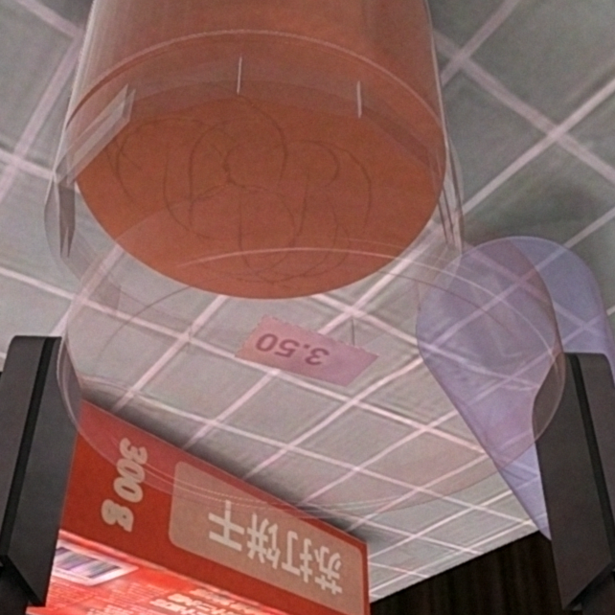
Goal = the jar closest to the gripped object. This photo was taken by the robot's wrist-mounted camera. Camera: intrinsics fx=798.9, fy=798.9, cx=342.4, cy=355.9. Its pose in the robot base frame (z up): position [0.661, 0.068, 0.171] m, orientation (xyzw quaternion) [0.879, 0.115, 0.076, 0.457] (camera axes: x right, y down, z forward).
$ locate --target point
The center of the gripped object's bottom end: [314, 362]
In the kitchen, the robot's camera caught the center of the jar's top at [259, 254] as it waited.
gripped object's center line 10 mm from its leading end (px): [314, 410]
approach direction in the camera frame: [-0.03, -0.82, 0.57]
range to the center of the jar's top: 15.5 cm
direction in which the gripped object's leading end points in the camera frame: [-0.02, -0.80, 0.59]
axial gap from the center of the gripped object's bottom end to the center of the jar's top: 25 mm
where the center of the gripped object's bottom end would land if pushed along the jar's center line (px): [313, 254]

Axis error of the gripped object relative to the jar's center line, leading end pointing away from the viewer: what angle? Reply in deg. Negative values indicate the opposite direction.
2

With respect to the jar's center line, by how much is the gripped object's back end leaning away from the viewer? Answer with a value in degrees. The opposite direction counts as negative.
-2

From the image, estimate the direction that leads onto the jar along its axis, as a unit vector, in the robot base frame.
[0.00, 0.00, -1.00]

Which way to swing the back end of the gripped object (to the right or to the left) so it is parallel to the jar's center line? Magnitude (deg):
0 deg

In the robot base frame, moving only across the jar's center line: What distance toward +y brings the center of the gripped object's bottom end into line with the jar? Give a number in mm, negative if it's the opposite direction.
-3

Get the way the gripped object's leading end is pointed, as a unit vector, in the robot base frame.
[0.01, -0.03, -1.00]

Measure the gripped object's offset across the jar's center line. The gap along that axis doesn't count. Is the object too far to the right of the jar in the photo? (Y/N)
Y
